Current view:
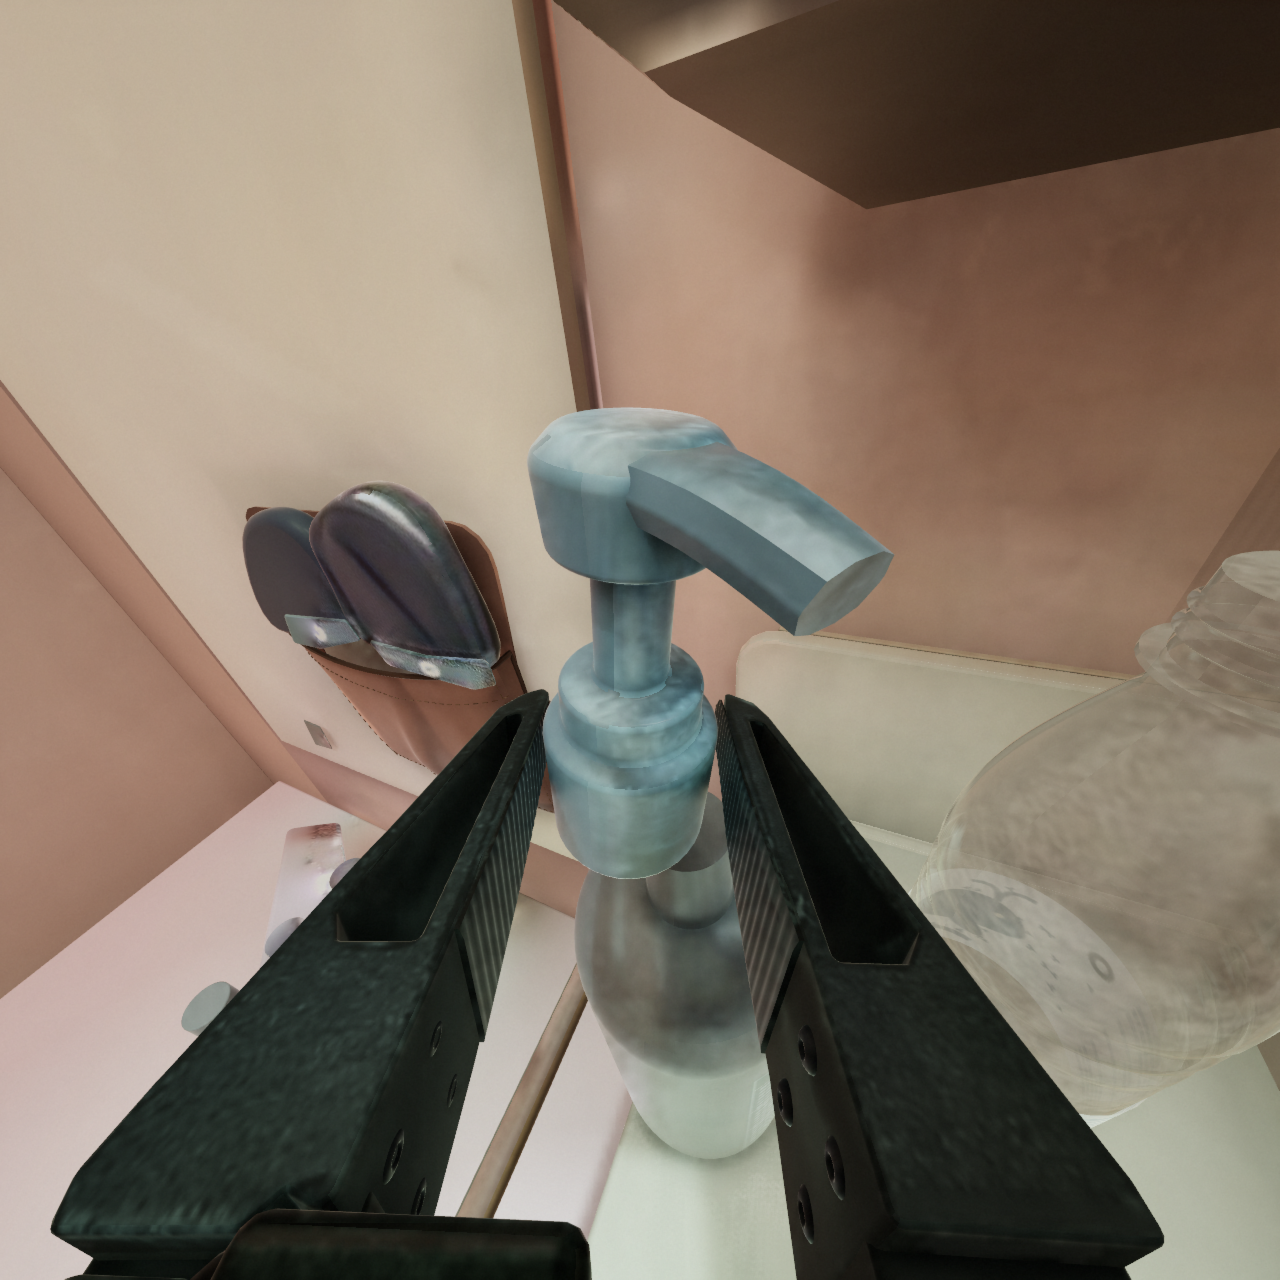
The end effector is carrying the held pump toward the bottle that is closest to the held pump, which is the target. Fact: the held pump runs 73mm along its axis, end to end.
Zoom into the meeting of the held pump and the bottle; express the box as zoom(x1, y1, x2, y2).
zoom(280, 360, 1040, 1120)
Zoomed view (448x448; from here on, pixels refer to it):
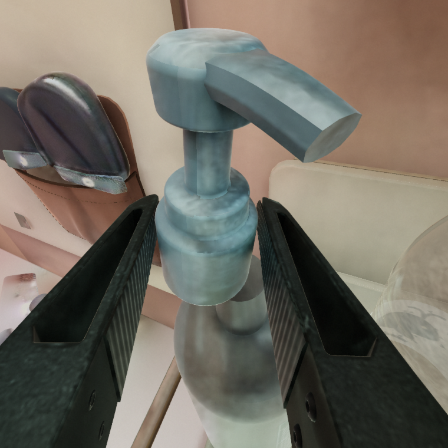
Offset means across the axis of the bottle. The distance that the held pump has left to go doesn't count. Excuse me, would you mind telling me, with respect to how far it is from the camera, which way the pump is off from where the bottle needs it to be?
Too near the camera
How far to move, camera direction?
10 mm away from the camera.
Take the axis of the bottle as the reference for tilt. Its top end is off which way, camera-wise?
Toward the camera.
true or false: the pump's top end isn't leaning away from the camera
true
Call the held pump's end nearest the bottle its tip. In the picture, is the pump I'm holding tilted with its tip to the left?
Yes
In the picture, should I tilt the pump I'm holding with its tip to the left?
No
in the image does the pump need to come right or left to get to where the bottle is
right
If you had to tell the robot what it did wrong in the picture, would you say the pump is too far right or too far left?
I'd say it's too far left.
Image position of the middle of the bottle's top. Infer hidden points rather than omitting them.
(238, 274)
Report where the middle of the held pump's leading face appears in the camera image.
(205, 263)
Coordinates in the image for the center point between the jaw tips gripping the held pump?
(210, 211)
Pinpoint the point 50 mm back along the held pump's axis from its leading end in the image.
(207, 138)
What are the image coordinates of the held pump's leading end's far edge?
(203, 229)
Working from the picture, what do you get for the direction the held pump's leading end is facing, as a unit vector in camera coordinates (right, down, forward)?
[-0.02, 0.80, 0.59]
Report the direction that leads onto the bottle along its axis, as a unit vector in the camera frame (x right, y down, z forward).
[0.10, 0.82, 0.56]
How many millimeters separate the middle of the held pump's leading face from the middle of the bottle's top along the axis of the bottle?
24 mm
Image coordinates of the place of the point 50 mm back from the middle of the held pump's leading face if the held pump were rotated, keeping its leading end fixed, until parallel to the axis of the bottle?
(182, 135)
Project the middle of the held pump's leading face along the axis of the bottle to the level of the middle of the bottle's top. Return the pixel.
(212, 300)
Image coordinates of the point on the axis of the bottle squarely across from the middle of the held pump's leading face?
(236, 237)
